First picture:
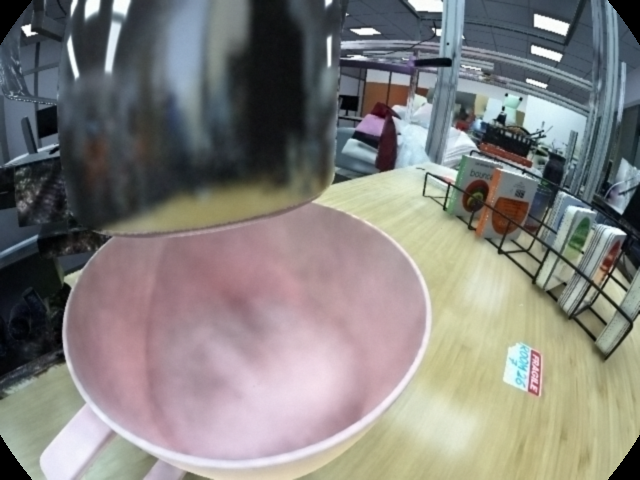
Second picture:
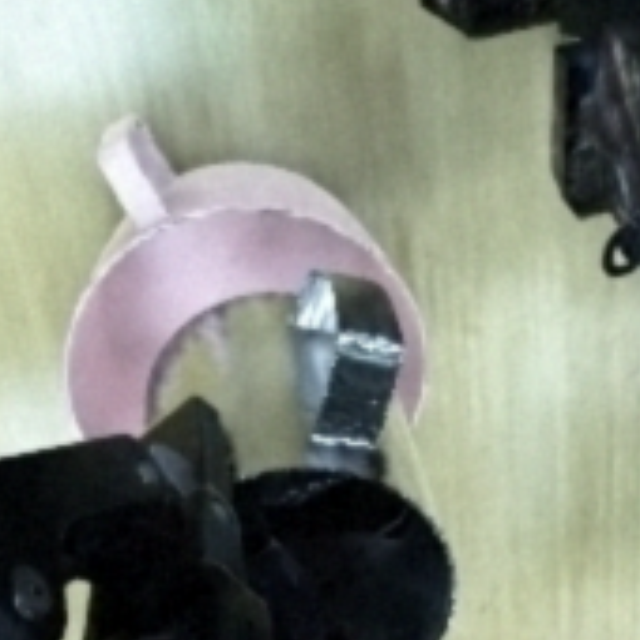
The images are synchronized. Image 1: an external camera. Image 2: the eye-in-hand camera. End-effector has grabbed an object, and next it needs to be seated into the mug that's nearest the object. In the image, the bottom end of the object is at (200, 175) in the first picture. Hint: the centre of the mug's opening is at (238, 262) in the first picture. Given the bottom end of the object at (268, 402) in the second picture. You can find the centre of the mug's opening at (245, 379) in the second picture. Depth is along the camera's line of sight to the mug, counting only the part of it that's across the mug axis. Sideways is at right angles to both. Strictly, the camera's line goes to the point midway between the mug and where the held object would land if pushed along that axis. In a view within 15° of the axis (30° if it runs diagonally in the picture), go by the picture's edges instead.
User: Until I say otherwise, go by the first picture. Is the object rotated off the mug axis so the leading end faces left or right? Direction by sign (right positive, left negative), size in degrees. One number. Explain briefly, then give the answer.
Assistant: Leading end at (200, 175)
30 mm back along its center line: (198, 69)
If it were straight, that would be at (199, 69)
The difference has a component of 0.8 px left
At about 3.71 px/mm, that's 0.8 / 3.71 = 0.2 mm
Its tail end leans asin(0.2 / 30) = 0° that way
Final answer: 0

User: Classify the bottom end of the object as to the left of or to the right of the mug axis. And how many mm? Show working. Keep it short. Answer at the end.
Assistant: Leading end at (200, 175), mug at (238, 262)
Gap along the axis ≈ 29.2 mm
Pushed straight in, it lands at (210, 260)
Its miss has a component of 27.1 px left
Scale that way ≈ 2.94 px/mm
Offset = 27.1 / 2.94 = 9.2 mm
Final answer: 9.2 mm left

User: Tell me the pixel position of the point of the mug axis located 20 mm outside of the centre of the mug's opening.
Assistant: (233, 205)

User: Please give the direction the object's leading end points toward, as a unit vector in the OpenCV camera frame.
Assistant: [-0.08, 0.86, 0.50]

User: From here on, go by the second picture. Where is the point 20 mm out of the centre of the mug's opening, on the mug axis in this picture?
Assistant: (248, 409)

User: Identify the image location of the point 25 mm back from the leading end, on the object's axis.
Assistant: (275, 447)

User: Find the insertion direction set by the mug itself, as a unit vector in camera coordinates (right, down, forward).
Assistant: [-0.01, -0.35, 0.94]

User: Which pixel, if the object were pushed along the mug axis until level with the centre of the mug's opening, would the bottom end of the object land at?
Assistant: (262, 359)
